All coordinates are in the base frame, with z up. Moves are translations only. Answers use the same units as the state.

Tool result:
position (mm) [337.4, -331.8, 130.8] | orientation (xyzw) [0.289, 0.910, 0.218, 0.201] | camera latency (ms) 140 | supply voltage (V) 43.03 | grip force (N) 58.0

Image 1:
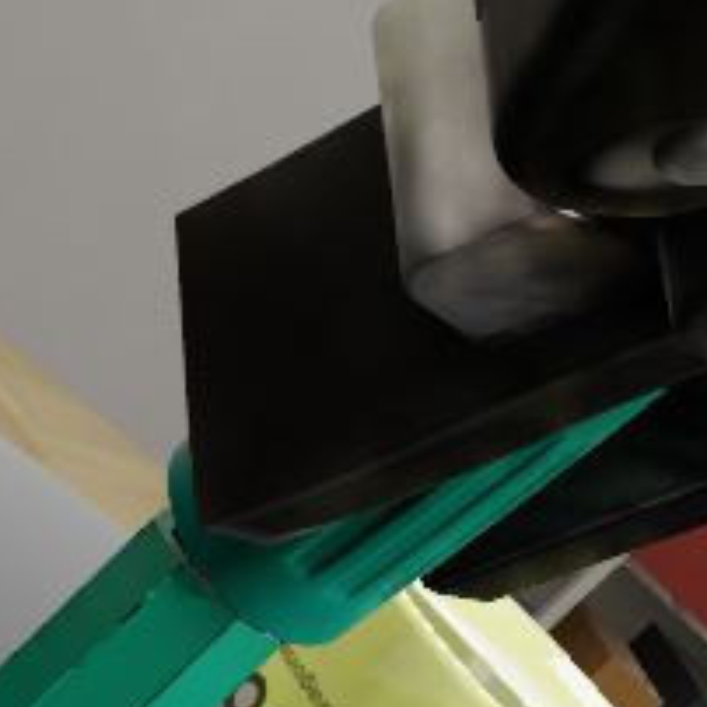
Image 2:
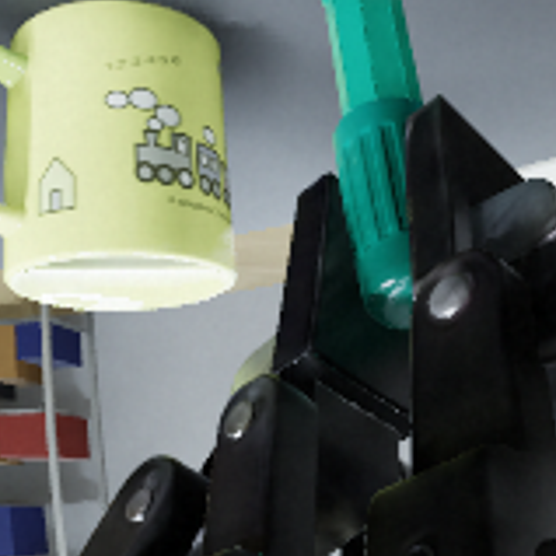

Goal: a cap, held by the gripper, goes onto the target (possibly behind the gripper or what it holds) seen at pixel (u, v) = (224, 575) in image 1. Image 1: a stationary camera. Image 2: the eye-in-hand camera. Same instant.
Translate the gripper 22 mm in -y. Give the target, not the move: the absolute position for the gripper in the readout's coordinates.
[337.4, -353.8, 130.8]
